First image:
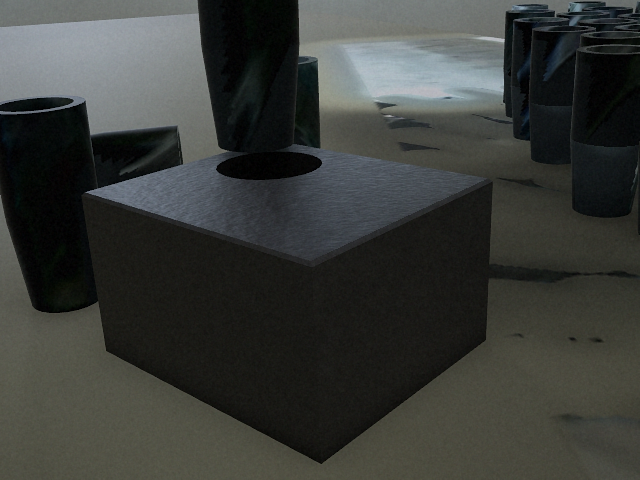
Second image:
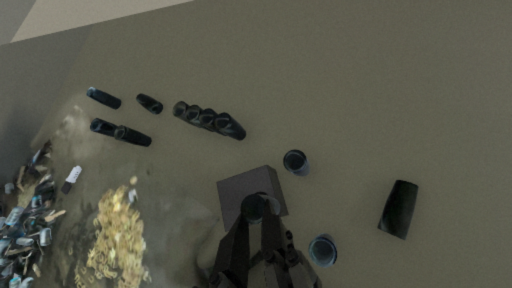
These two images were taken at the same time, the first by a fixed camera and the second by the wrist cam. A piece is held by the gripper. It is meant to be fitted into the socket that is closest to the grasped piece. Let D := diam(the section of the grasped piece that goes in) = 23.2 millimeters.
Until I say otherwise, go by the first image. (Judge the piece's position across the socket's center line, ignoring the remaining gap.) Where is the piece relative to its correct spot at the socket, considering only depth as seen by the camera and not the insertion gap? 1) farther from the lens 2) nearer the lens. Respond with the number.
1
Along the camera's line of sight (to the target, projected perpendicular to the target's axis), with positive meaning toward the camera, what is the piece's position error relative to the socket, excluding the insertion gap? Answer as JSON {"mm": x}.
{"mm": -13}
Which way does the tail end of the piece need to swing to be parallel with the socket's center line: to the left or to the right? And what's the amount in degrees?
1° left
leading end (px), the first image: (256, 143)
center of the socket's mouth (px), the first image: (269, 164)
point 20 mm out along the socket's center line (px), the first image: (263, 78)
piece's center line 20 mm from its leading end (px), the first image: (251, 61)
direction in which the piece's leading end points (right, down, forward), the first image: [0.02, 0.94, 0.35]
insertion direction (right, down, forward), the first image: [0.04, 0.93, 0.36]
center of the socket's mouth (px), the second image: (260, 203)
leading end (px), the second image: (271, 207)
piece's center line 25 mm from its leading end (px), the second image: (264, 207)
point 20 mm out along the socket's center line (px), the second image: (253, 203)
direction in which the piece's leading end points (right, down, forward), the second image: [0.35, 0.25, 0.90]
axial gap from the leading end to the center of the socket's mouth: 2 mm
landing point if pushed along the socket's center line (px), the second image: (272, 207)
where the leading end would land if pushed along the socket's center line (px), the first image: (256, 151)
